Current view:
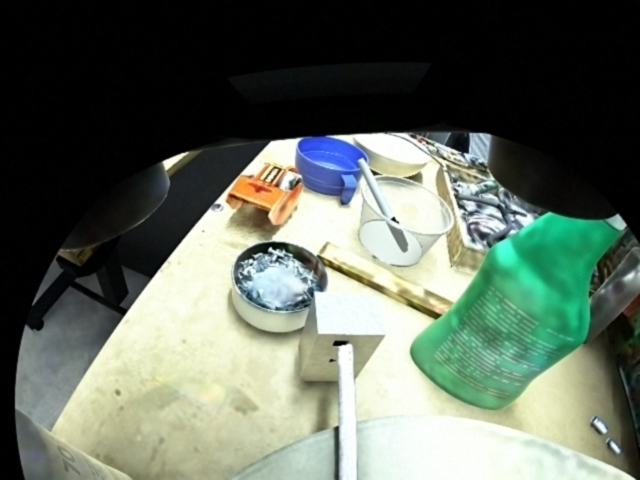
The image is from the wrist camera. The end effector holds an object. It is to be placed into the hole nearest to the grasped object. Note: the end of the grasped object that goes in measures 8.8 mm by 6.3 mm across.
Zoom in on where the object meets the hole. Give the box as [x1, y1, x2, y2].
[300, 300, 400, 400]
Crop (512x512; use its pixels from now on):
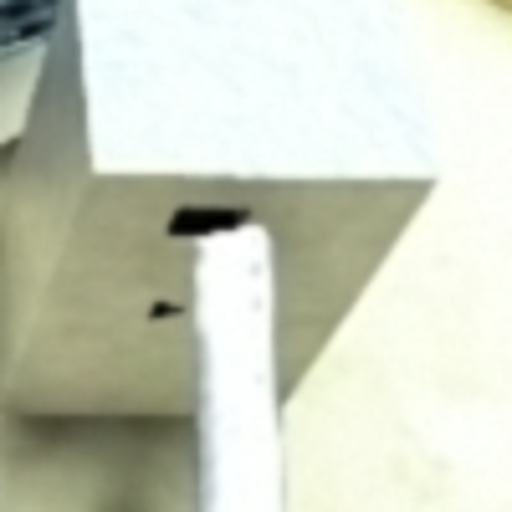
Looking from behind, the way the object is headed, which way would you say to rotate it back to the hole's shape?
Clockwise.
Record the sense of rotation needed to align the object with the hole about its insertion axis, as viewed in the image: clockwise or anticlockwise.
clockwise
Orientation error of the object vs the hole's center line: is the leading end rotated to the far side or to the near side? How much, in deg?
far side, 1°
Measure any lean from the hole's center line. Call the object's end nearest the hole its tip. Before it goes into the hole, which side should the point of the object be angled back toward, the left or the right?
It should be angled back toward the left.
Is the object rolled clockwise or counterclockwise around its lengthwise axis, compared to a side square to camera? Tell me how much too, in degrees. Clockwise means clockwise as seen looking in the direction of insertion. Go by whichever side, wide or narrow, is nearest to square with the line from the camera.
Unclear from this view: somewhere between 0° and 33° counterclockwise. A closer look or another angle would help.
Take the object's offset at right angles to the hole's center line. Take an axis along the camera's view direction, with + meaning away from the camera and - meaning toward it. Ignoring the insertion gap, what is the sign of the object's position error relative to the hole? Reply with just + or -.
-
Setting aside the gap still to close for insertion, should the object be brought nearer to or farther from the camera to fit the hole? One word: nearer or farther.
farther
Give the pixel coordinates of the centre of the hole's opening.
[208, 222]
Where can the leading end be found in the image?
[234, 240]
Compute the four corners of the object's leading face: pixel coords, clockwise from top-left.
[192, 235], [260, 221], [276, 244], [210, 257]
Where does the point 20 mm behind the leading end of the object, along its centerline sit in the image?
[238, 386]
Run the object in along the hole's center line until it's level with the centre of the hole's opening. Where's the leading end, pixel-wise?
[227, 191]
